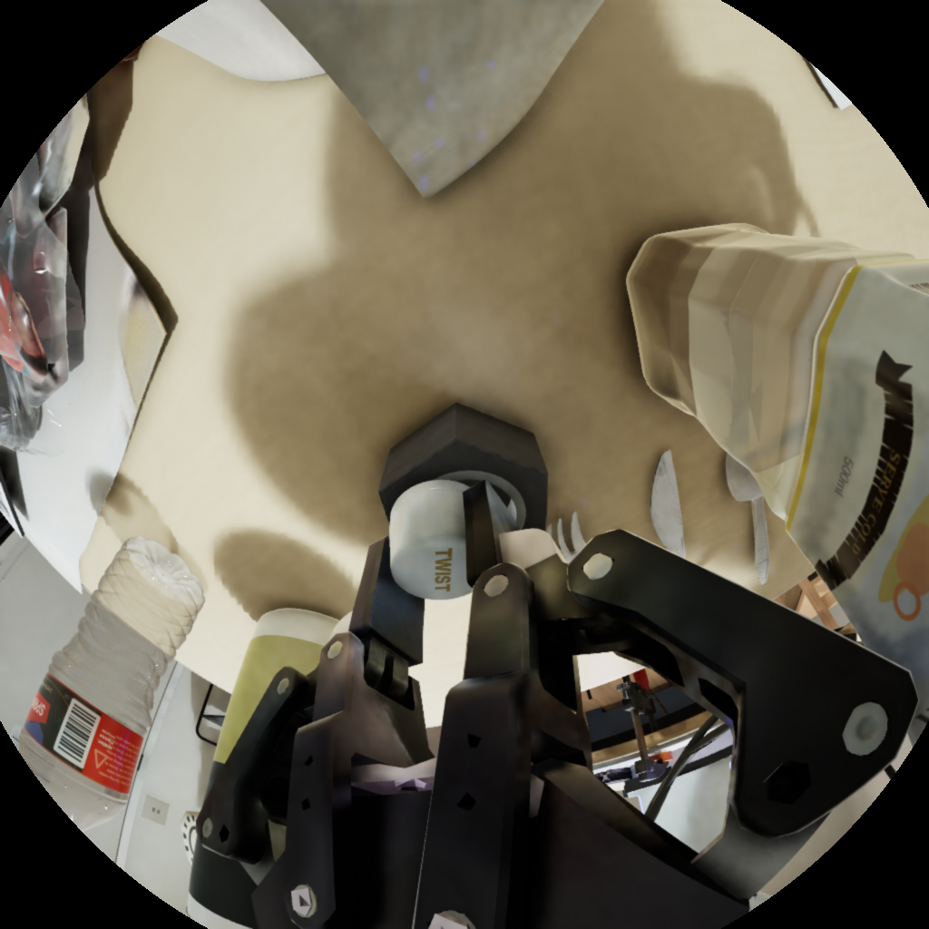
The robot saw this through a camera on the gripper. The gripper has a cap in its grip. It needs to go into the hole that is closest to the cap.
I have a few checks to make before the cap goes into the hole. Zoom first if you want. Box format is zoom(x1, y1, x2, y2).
zoom(240, 370, 550, 680)
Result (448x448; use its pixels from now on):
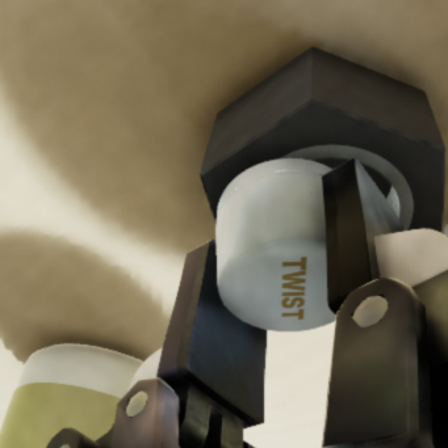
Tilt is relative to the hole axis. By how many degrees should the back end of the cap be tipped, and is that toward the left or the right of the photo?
5°, toward the left.
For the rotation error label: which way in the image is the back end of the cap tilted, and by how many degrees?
Right, 5°
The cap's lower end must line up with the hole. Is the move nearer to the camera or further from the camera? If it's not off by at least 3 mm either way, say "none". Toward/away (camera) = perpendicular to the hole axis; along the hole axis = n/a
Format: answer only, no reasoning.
none
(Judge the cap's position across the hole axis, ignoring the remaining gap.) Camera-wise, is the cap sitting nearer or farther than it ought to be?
nearer
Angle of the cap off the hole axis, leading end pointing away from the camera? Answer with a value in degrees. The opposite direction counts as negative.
-1
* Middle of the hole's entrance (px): (328, 217)
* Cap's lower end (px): (287, 216)
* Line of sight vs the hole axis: 42°
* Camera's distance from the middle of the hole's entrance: 12.1 cm
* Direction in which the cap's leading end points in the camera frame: [-0.10, -0.56, 0.83]
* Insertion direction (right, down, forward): [-0.02, -0.55, 0.84]
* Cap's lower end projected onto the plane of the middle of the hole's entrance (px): (287, 210)
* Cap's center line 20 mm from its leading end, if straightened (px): (283, 284)
